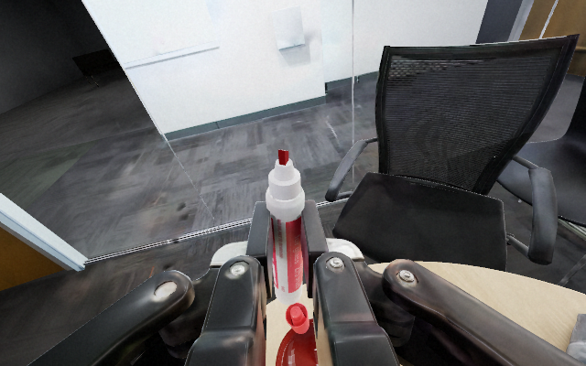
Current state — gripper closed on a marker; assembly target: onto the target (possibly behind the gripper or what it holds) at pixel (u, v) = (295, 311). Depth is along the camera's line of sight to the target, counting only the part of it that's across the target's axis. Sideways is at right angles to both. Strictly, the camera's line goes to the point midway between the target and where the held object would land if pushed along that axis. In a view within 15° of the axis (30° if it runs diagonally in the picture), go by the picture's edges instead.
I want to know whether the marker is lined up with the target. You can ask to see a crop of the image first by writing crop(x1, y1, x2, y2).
crop(260, 240, 360, 340)
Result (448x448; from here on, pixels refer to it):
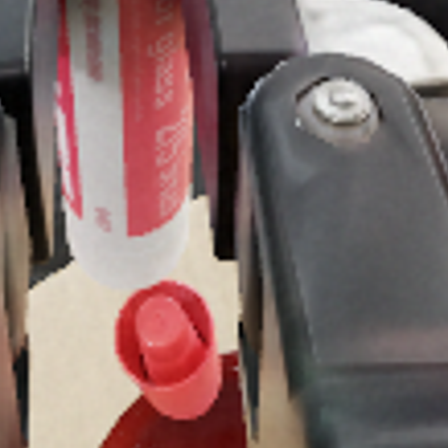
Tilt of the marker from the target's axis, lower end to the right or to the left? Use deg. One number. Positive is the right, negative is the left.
-9.1
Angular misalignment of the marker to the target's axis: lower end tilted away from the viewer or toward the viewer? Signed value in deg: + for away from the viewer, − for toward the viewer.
4.2
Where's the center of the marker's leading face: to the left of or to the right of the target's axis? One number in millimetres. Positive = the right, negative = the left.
1.1
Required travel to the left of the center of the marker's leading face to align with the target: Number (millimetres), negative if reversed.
1.1
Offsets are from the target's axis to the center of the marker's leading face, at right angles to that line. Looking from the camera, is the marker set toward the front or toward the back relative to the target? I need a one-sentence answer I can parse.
It is set toward the front.
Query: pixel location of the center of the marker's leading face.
[128, 231]
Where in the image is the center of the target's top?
[158, 320]
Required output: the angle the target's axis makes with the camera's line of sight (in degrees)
23.2°
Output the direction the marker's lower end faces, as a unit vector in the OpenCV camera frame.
[0.01, 0.77, 0.64]
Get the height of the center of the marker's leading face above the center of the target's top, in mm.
40.6 mm
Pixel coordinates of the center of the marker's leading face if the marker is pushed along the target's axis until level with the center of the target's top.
[172, 336]
